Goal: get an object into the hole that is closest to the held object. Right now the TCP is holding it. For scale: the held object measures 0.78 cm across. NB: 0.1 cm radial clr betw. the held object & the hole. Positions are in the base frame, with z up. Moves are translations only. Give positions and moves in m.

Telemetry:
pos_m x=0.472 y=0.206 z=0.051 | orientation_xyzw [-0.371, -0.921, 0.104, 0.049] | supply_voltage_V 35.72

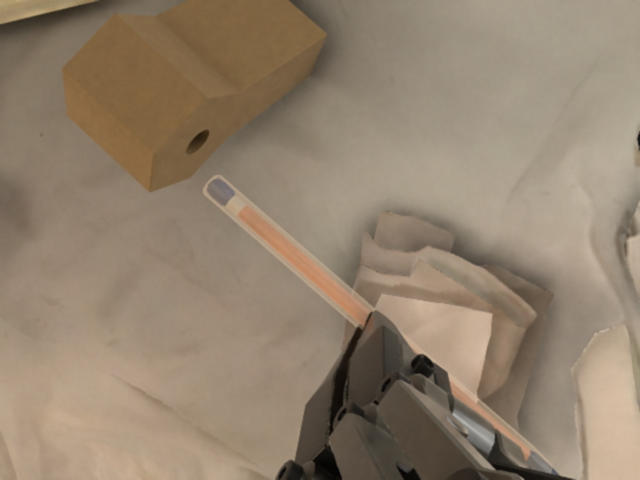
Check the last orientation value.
[-0.371, -0.921, 0.104, 0.049]
